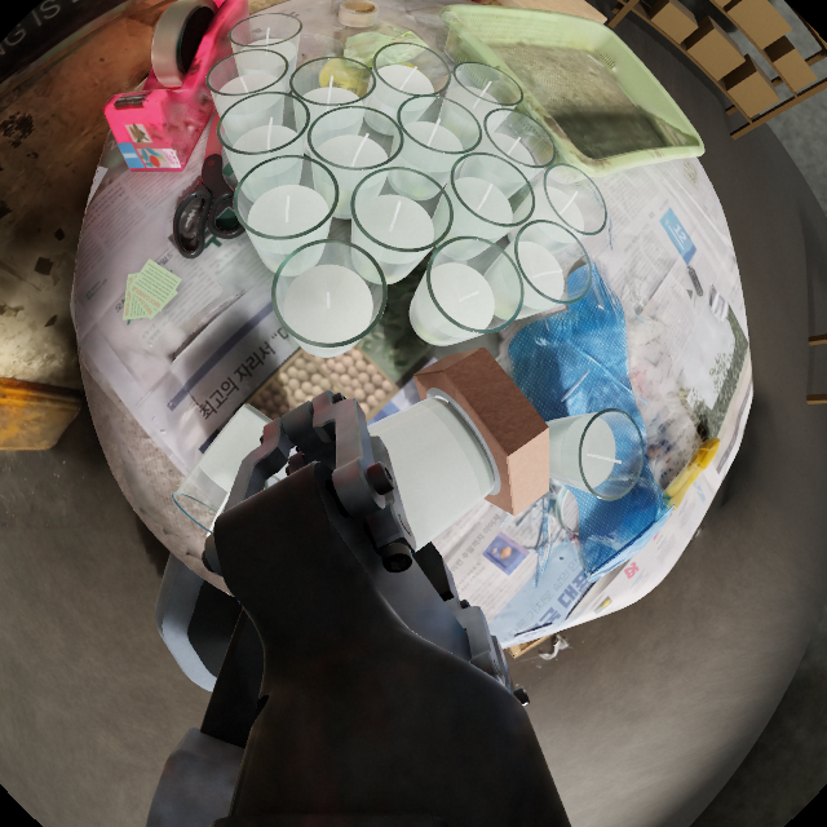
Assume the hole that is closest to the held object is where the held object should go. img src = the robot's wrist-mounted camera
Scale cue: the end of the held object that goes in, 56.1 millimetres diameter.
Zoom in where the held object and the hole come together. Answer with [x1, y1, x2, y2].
[380, 310, 610, 540]
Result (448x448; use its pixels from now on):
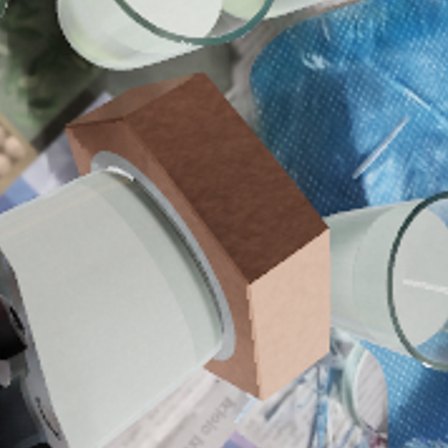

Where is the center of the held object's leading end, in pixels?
(160, 260)

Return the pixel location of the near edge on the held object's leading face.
(189, 241)

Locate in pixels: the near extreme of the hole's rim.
(187, 239)

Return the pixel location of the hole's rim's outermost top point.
(103, 171)

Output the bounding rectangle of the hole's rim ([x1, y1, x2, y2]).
[101, 167, 222, 345]

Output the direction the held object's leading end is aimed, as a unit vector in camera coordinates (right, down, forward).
[0.84, -0.50, 0.21]

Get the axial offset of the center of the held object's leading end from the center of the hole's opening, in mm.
9.3

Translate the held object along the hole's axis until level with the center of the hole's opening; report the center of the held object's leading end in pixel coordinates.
(190, 240)

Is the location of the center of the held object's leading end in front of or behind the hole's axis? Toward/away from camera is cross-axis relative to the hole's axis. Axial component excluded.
In front

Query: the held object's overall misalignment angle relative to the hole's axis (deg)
0.7
